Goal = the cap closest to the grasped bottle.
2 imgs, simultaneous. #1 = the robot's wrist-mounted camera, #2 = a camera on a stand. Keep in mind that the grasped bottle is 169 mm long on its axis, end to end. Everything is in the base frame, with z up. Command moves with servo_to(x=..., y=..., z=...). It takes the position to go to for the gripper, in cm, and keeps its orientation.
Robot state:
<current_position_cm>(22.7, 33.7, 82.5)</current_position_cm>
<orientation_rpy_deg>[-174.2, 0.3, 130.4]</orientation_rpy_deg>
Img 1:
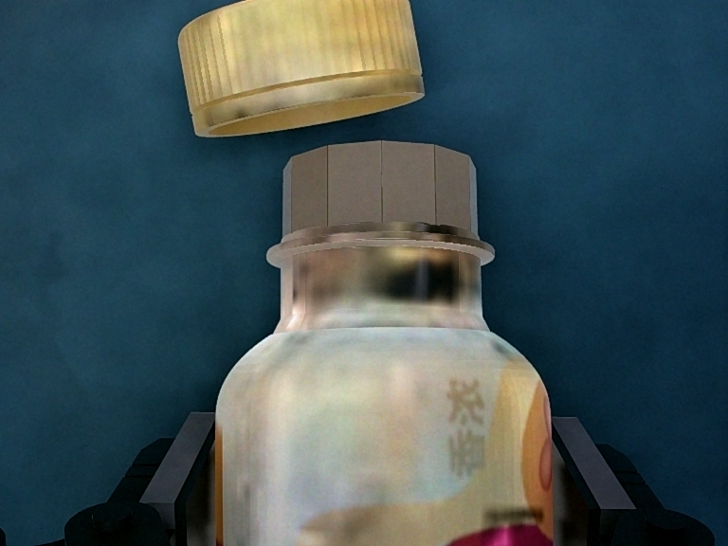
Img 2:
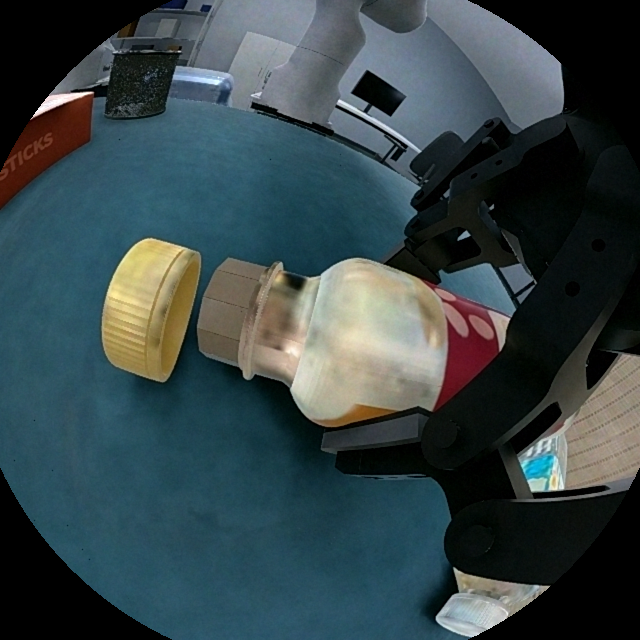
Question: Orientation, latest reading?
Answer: [-174.2, 0.3, 130.4]
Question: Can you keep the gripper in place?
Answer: servo_to(x=22.7, y=33.7, z=82.5)
